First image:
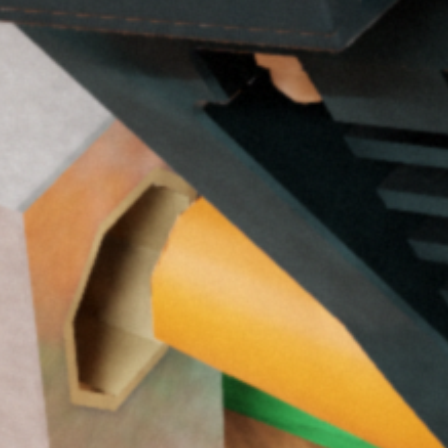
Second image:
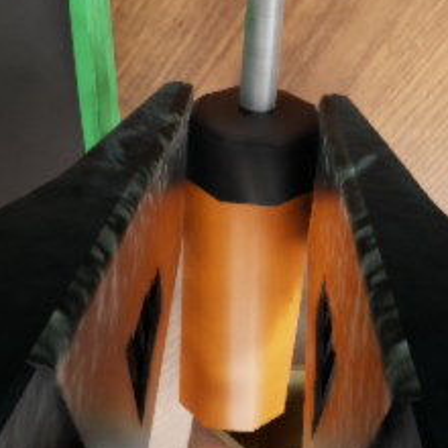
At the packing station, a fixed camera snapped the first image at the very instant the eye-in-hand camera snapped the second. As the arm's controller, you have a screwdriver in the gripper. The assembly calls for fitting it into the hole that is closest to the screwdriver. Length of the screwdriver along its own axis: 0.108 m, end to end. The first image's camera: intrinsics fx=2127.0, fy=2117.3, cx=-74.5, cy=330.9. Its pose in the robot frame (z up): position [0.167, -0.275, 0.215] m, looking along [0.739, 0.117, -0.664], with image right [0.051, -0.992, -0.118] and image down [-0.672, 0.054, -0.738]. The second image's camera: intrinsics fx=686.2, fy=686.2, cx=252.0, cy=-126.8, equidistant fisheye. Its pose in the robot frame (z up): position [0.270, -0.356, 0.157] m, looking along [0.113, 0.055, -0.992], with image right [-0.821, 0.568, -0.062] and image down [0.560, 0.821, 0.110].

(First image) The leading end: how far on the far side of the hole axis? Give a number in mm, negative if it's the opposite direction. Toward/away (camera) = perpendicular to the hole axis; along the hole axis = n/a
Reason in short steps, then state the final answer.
The first image: leading end at (198, 259), hole at (134, 291)
The second image: leading end at (232, 397), hole at (285, 412)
Let g be the gap along the axis, d the offset away from the first image's camera, and s the offset downward in the first image
s ≈ -5.3 mm
In the first image it looks 5.0 mm out along the axis: 0.91 g + 0.42 d + 0.01 s = 5.0
In the second image it looks -9.4 mm across the axis (right is positive): -0.67 d + 0.74 s = -9.4
Solving: g = 1.8 mm, d = 8.2 mm
=> 8.2

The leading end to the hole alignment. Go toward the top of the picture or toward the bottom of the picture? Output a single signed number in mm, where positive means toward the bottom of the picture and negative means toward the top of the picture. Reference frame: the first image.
5.3

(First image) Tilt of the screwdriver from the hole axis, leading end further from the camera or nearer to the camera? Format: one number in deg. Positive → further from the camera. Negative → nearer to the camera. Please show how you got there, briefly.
Leading end at (198, 259)
10 mm back along its center line: (279, 296)
If it were straight, that would be at (284, 289)
The difference has a component of 2.0 px nearer to the camera
At about 3.69 px/mm, that's 2.0 / 3.69 = 0.5 mm
Its back end leans asin(0.5 / 10) = 3° that way, so its leading end points further from the camera
=> 3

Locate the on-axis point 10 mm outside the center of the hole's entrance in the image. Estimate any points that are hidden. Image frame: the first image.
(222, 323)

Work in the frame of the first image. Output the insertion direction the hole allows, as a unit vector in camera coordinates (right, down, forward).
[-0.80, -0.32, 0.50]

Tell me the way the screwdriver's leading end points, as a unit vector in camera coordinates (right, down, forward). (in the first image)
[-0.75, -0.39, 0.54]

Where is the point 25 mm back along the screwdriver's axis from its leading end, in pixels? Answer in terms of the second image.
(241, 299)

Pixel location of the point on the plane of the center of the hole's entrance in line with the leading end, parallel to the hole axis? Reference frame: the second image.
(232, 402)

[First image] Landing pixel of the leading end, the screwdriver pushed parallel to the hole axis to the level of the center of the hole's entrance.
(184, 254)

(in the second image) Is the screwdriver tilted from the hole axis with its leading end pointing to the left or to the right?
Left

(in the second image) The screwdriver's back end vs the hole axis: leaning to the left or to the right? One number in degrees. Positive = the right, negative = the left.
6
